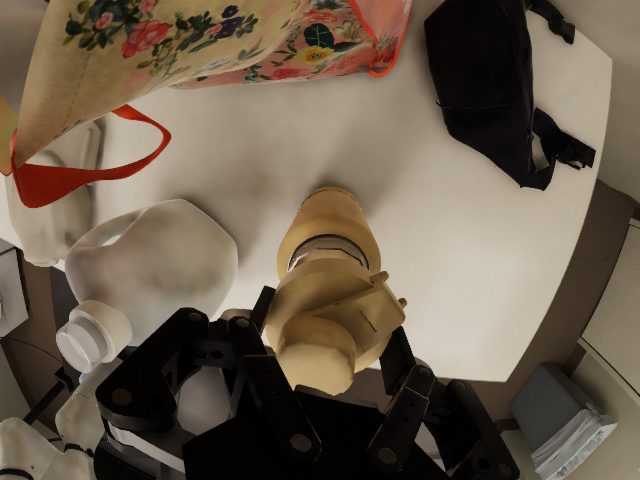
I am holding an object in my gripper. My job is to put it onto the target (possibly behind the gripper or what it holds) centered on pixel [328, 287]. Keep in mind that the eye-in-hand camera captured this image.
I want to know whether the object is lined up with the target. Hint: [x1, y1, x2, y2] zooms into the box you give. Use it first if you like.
[210, 180, 440, 410]
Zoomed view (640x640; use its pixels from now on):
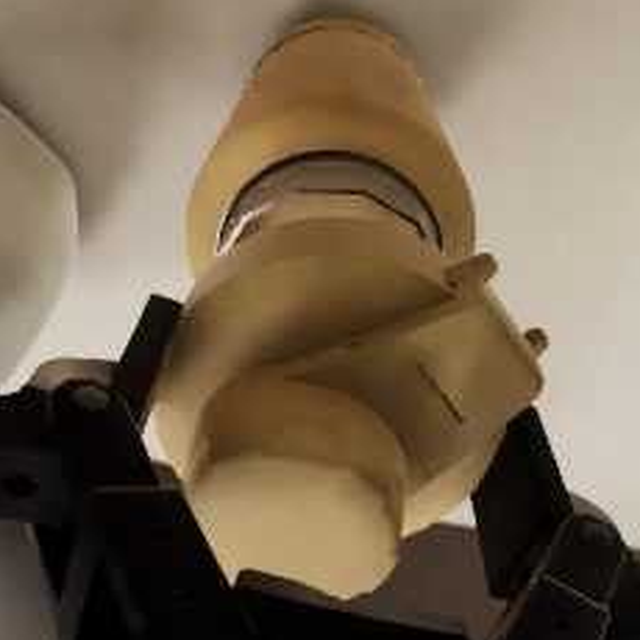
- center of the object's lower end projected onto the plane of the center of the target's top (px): (335, 280)
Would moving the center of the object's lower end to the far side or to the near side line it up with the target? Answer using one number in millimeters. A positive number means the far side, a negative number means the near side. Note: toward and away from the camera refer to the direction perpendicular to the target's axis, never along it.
5.4
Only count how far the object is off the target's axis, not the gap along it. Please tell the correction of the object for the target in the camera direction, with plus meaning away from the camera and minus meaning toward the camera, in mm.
+5.4 mm
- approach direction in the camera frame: [0.04, -0.29, 0.95]
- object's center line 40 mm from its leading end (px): (325, 483)
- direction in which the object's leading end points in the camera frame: [0.06, -0.28, 0.96]
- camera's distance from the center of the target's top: 21.9 cm
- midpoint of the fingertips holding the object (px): (332, 376)
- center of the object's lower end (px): (333, 367)
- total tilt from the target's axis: 2 degrees
